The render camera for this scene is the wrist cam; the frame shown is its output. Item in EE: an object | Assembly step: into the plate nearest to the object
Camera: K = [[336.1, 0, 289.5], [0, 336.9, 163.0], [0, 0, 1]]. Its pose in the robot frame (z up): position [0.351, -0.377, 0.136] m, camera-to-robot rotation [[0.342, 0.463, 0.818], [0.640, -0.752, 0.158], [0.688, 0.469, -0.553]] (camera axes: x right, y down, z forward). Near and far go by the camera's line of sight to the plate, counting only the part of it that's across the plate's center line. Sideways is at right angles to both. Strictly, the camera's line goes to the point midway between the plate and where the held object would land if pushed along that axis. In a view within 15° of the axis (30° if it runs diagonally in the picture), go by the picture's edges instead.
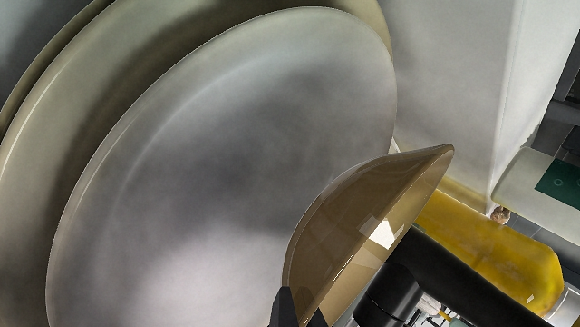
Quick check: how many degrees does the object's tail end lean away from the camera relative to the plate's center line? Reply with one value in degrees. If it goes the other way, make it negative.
8

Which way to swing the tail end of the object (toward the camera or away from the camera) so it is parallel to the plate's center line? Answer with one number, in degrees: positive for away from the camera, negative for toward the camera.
-8

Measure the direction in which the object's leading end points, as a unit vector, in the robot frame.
[-0.14, 0.02, -0.99]

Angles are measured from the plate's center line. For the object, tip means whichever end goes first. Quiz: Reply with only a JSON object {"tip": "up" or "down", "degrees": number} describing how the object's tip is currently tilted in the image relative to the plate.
{"tip": "up", "degrees": 2}

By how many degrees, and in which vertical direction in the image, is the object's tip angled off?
2° up

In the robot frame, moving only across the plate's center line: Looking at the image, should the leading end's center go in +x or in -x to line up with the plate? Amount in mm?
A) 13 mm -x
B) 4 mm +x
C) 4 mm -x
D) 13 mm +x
A

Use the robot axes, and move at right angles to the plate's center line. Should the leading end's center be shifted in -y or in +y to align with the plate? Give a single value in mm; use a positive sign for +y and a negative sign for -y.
-16

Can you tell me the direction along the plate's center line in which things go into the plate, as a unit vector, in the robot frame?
[0.00, 0.00, -1.00]

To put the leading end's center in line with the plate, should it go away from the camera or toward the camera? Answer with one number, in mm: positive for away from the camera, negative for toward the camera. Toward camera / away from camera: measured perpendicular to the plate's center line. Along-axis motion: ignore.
-14

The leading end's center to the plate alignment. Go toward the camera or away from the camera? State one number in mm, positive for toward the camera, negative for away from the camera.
14

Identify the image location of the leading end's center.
(323, 213)

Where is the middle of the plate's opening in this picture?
(281, 219)

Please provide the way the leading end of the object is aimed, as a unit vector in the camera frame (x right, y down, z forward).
[-0.72, -0.54, 0.43]

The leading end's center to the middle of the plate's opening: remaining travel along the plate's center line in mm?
9 mm

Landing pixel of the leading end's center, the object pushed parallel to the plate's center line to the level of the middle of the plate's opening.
(310, 203)
